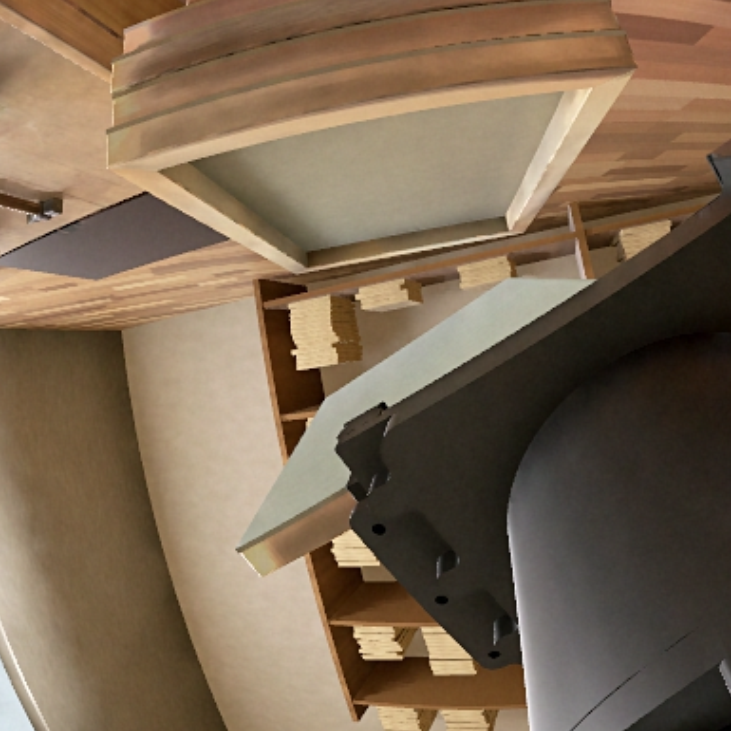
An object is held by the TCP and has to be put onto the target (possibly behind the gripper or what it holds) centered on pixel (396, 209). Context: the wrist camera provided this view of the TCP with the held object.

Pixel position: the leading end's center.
(422, 365)
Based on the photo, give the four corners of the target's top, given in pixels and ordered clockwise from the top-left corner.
(103, 168), (642, 63), (524, 232), (295, 275)
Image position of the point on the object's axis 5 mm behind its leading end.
(428, 373)
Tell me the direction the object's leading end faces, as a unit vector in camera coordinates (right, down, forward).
[-0.55, -0.83, -0.05]
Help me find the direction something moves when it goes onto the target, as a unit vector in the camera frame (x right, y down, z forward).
[-0.18, -0.98, 0.12]
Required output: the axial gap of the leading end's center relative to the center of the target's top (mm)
74.7
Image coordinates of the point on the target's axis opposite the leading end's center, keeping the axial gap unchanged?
(424, 366)
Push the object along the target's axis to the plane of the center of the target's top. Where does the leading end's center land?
(397, 223)
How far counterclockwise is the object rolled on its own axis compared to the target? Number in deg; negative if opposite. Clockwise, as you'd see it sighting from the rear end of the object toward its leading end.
-1
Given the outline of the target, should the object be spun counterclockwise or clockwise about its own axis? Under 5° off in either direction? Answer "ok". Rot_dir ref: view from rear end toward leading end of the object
ok
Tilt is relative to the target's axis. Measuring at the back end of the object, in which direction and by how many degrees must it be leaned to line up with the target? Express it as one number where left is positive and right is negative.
+23°
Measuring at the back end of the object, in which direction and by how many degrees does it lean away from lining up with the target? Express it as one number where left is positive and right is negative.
-23°
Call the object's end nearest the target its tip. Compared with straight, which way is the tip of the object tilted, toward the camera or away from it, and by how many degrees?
Toward the camera, 9°
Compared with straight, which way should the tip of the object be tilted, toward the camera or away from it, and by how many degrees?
Away from the camera, 9°
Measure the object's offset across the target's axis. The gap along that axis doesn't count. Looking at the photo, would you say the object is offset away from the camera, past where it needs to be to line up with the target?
Yes
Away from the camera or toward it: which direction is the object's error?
Away from the camera.
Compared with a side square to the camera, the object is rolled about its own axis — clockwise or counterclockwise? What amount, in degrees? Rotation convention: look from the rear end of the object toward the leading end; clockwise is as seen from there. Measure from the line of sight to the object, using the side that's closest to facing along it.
3° counterclockwise
